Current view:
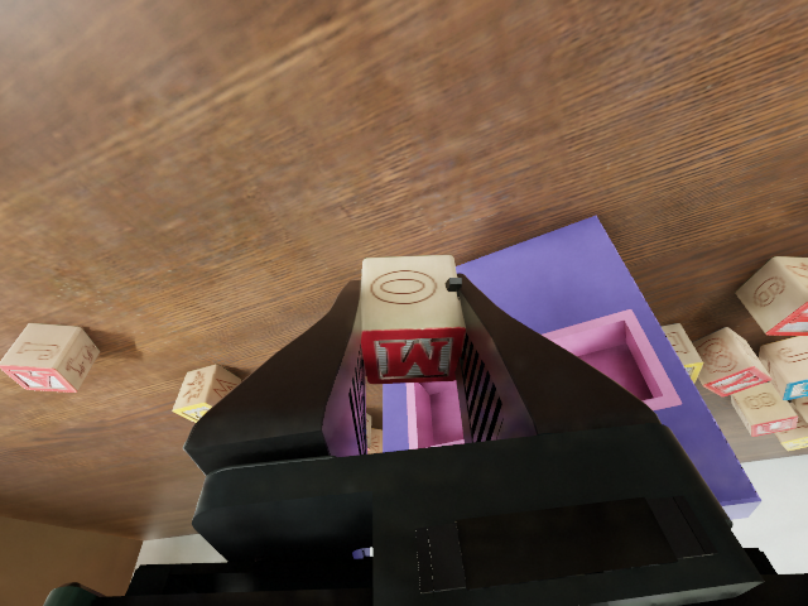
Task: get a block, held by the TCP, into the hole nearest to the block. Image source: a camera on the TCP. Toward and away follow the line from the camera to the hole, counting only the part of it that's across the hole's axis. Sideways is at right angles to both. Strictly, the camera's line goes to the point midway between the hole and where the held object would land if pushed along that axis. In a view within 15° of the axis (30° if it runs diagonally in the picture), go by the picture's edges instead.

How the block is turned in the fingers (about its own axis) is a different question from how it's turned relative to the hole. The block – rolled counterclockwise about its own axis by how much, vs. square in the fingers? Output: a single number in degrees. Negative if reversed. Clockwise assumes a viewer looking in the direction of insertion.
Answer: +0.1

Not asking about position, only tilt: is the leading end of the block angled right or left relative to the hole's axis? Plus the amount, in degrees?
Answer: Left, 21.2°

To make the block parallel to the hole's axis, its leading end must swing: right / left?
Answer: Right

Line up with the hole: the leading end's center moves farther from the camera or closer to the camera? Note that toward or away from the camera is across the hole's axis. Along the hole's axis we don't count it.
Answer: Closer
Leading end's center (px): (410, 345)
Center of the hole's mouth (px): (450, 403)
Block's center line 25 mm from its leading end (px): (410, 300)
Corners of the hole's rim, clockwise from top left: (413, 378), (481, 359), (495, 432), (418, 449)
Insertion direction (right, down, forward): [0.44, 0.57, 0.69]
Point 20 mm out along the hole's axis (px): (431, 382)
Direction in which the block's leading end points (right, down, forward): [0.02, 0.65, 0.76]

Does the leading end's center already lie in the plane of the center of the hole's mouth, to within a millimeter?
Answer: No
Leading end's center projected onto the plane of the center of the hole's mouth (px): (449, 389)
